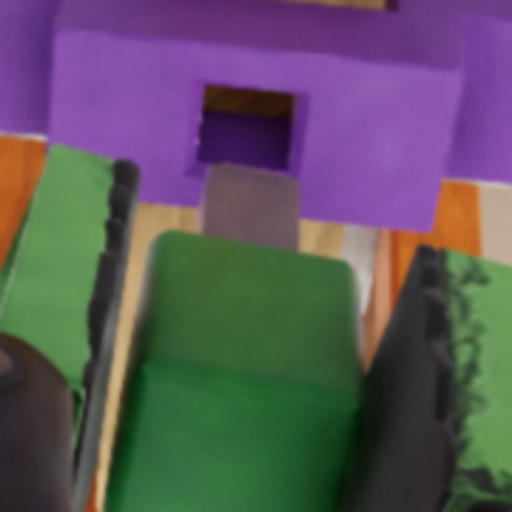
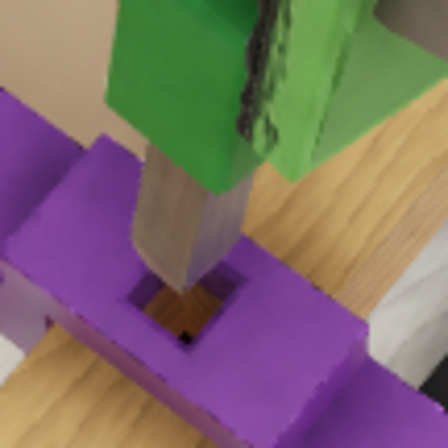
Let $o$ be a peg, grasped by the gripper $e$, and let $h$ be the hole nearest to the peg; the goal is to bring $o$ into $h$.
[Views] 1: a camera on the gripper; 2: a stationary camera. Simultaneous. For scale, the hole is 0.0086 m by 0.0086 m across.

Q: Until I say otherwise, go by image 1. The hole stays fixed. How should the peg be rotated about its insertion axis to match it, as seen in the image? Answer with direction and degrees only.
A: counterclockwise 4 degrees

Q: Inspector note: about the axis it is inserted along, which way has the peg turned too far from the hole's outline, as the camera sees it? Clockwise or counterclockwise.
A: clockwise

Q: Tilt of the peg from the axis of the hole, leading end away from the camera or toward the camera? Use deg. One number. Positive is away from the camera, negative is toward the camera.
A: 14

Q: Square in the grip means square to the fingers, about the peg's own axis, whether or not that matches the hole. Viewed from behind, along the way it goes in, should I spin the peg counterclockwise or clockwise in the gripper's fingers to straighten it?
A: clockwise

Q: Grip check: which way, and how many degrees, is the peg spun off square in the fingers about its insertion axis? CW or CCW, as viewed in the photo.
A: CCW 6°
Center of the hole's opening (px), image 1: [246, 134]
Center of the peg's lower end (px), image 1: [246, 193]
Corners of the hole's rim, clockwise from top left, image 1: [199, 85], [304, 96], [292, 182], [189, 171]
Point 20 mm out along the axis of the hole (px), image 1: [234, 270]
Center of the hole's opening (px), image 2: [180, 289]
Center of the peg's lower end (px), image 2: [178, 265]
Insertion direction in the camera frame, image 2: [0.07, 0.43, 0.90]
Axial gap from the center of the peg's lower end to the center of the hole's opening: 8.3 mm
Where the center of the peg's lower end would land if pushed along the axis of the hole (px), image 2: [181, 294]
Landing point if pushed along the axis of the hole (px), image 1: [251, 139]

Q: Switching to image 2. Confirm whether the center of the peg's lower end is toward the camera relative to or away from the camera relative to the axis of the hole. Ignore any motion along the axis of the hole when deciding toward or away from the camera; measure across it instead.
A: Toward

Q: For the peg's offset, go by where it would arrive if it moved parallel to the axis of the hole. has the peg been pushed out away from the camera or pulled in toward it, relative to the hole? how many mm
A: pulled in toward the camera, 0.7 mm

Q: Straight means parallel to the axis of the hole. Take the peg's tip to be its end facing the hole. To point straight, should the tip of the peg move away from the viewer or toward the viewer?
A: away
